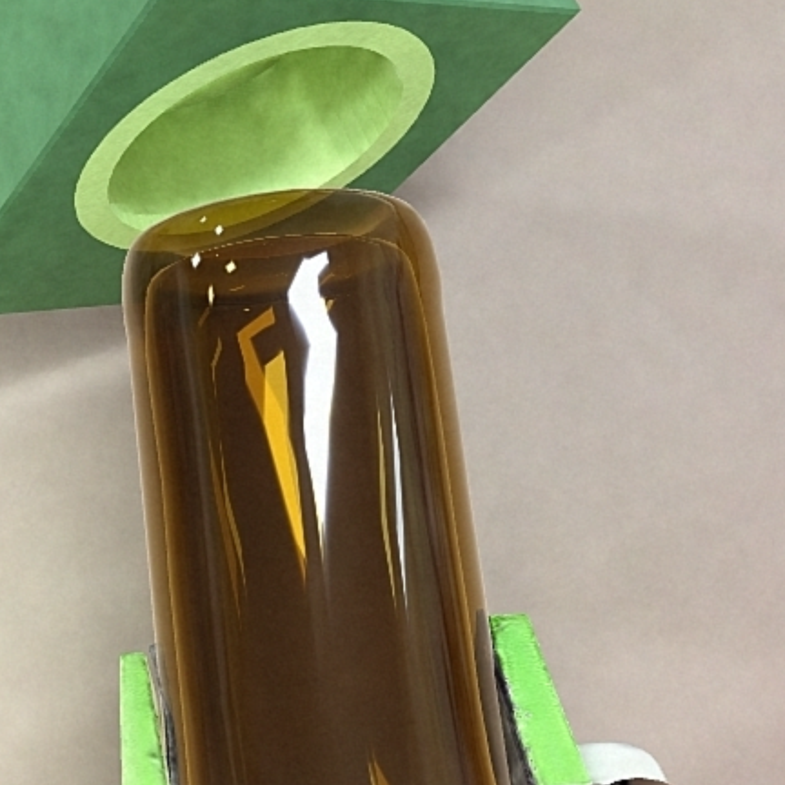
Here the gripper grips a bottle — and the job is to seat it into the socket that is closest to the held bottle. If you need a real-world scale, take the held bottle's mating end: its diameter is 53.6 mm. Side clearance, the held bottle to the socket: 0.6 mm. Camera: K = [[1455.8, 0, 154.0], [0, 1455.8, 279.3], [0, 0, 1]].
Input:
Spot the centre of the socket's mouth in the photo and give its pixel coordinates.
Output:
[256, 147]
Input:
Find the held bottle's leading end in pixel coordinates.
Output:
[272, 227]
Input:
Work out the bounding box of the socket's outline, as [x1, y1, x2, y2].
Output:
[107, 45, 402, 234]
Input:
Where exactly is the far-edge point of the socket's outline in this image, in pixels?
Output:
[282, 206]
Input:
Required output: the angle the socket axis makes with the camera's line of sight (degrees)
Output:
63
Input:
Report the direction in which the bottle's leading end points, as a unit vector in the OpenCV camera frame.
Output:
[-0.10, -0.96, 0.24]
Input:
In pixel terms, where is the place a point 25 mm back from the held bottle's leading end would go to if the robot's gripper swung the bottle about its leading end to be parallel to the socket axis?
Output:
[330, 354]
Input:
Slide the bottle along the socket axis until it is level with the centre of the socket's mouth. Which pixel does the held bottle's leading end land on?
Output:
[241, 159]
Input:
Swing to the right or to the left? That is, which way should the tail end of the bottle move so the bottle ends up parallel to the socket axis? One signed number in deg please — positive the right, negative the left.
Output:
+17
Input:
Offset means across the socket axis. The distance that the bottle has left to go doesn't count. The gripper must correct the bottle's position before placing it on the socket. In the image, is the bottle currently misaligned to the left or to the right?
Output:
To the left
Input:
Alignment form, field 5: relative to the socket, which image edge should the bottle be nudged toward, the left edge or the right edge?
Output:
Right edge
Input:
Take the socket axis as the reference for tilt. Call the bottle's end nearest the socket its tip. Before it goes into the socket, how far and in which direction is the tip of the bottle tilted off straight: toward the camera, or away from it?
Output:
7° toward the camera
